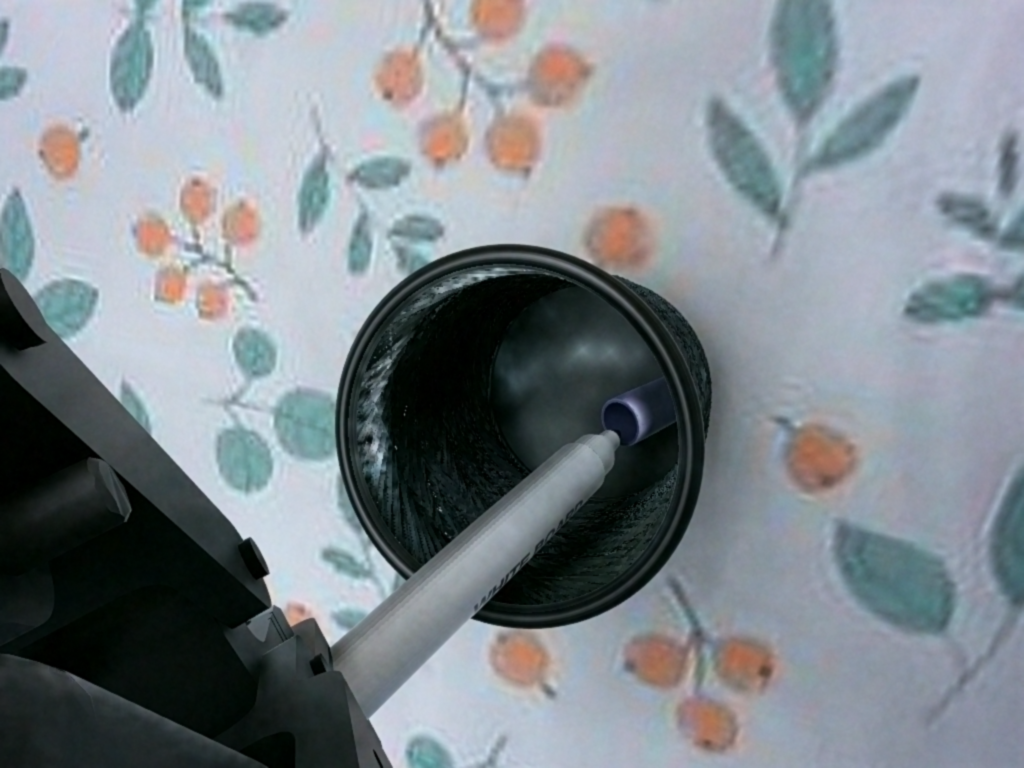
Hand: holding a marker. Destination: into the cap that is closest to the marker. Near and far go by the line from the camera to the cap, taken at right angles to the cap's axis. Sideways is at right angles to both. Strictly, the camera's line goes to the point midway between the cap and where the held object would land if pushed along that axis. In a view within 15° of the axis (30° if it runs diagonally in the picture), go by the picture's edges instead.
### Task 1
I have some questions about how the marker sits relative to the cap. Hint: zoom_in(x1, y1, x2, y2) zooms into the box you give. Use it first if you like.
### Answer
zoom_in(520, 340, 670, 490)
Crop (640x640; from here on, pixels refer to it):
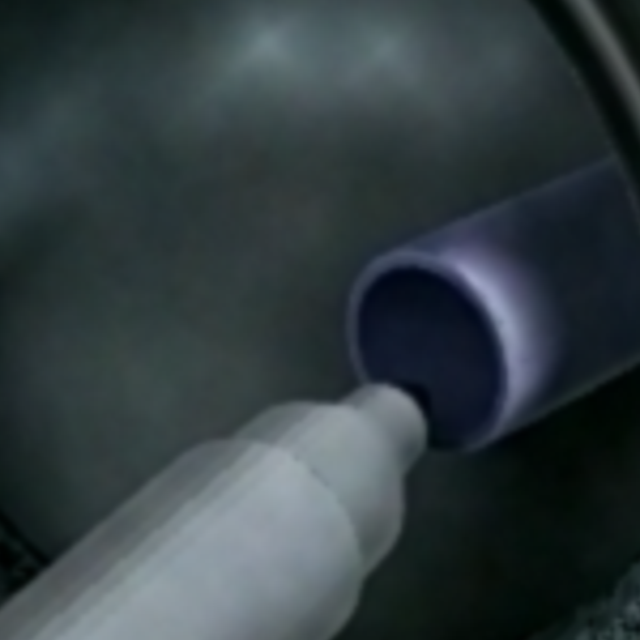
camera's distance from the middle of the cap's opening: 22.5 cm
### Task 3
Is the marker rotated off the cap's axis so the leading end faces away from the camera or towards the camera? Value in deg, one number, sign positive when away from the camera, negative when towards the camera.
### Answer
13
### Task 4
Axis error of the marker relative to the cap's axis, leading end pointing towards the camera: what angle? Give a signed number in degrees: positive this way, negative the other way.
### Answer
-13
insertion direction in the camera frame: [0.74, -0.28, 0.61]
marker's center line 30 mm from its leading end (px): [230, 569]
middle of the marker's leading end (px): [419, 393]
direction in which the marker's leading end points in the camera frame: [0.53, -0.33, 0.78]
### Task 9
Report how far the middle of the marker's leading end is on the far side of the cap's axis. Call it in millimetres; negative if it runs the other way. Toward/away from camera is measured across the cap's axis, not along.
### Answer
-0.6
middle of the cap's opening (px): [426, 353]
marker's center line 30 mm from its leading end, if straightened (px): [130, 536]
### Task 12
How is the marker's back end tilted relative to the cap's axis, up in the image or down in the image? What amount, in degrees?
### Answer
down, 9°
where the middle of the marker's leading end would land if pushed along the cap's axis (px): [446, 380]
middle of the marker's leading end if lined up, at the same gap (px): [400, 366]
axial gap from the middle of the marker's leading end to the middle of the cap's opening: 3.0 mm
